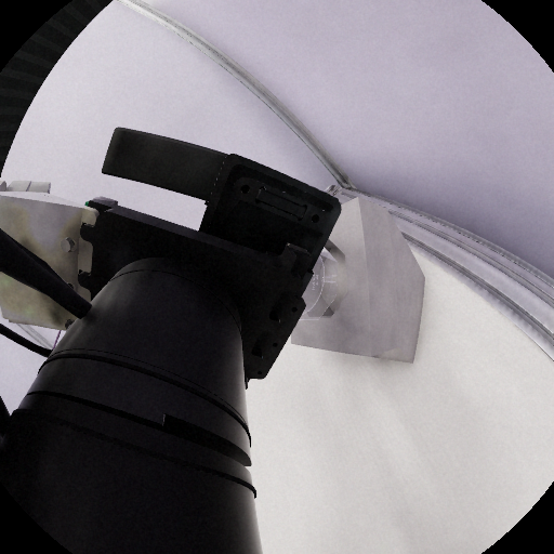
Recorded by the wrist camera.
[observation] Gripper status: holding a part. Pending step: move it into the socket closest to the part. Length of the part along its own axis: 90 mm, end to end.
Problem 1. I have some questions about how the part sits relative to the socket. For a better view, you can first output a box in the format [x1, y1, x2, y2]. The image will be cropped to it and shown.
[240, 190, 400, 350]
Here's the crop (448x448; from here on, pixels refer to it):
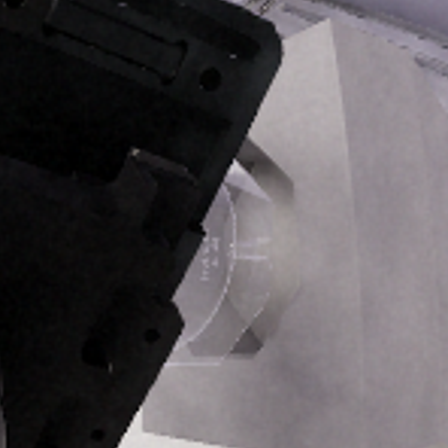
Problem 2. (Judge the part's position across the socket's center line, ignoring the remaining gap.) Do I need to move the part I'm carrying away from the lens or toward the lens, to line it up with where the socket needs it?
I need to move it away from the lens.
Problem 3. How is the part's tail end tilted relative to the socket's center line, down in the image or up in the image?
up
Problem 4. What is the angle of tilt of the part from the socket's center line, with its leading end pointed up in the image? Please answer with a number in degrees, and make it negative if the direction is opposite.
-9
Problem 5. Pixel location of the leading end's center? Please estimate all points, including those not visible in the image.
[198, 261]
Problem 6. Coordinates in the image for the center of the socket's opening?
[217, 247]
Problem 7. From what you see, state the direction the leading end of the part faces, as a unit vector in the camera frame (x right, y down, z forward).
[0.84, 0.19, 0.50]
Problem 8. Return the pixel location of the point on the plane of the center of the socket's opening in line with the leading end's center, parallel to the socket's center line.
[234, 262]
